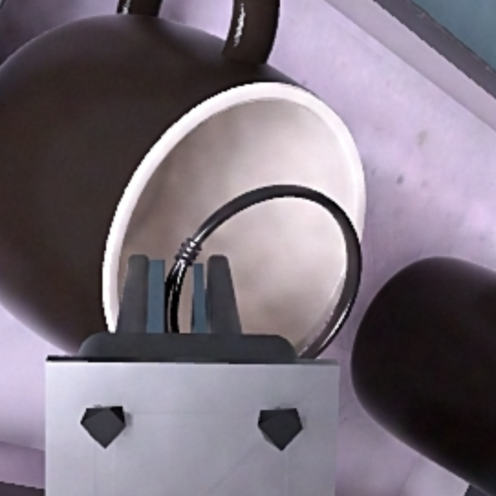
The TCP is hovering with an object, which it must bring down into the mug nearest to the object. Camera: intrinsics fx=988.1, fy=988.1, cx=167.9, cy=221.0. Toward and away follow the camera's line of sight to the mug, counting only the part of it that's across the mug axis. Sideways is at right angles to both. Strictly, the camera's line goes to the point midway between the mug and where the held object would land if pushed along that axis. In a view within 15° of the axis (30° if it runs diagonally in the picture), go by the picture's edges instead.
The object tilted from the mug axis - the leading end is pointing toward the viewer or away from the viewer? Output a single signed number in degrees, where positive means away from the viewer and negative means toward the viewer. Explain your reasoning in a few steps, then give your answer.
Leading end at (257, 289)
10 mm back along its center line: (284, 310)
If it were straight, that would be at (290, 307)
The difference has a component of 3.5 px toward the viewer
At about 3.37 px/mm, that's 3.5 / 3.37 = 1.0 mm
Its tail end leans asin(1.0 / 10) = 6° that way, so its leading end points away from the viewer
Final answer: 6
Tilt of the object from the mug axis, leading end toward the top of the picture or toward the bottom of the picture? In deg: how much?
Up, 7°
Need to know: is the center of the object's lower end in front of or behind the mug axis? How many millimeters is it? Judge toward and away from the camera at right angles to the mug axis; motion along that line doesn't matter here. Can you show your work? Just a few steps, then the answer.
Leading end at (257, 289), mug at (248, 249)
Gap along the axis ≈ 10.4 mm
Pushed straight in, it lands at (225, 271)
Its miss has a component of 9.4 px toward the viewer
Scale that way ≈ 3.31 px/mm
Offset = 9.4 / 3.31 = 2.8 mm
Final answer: In front, 2.8 mm
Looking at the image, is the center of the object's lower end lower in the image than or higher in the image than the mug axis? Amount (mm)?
Lower, 6.5 mm
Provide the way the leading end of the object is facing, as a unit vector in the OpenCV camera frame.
[-0.45, -0.37, 0.82]
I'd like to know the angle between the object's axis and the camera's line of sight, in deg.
42°
